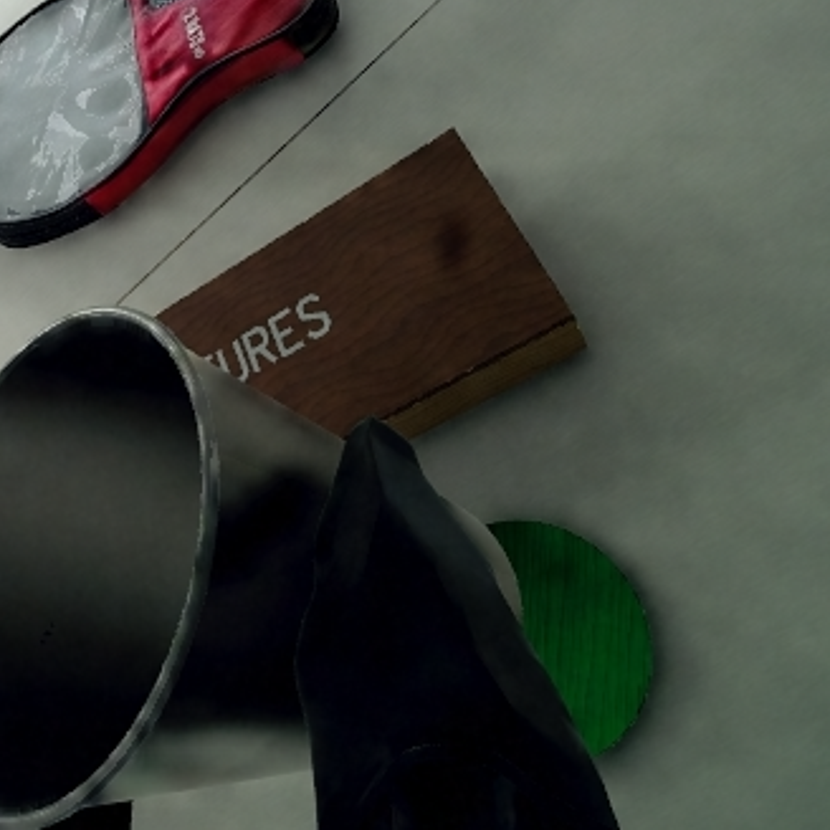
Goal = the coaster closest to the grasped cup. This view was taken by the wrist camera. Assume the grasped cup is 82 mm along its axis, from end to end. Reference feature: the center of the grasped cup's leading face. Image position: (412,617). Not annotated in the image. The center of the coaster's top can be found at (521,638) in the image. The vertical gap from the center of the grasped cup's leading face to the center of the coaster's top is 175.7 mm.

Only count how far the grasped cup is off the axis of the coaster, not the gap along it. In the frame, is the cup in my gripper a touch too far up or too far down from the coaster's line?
down
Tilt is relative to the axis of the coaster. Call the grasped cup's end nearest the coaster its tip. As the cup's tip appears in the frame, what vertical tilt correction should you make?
Tip tilted up
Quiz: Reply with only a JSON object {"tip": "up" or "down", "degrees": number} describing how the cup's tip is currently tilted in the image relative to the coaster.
{"tip": "down", "degrees": 3}
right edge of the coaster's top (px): (650,635)
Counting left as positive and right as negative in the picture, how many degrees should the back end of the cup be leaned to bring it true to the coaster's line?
-15°
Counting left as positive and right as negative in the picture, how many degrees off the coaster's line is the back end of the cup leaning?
15°
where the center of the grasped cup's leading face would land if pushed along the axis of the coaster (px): (569,649)
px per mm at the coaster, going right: 2.8
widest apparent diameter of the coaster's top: 260 px
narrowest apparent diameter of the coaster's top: 233 px
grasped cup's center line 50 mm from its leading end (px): (221,578)
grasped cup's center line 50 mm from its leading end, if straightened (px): (295,593)
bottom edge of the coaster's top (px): (536,771)
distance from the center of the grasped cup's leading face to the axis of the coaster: 16.7 mm
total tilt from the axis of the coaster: 15°
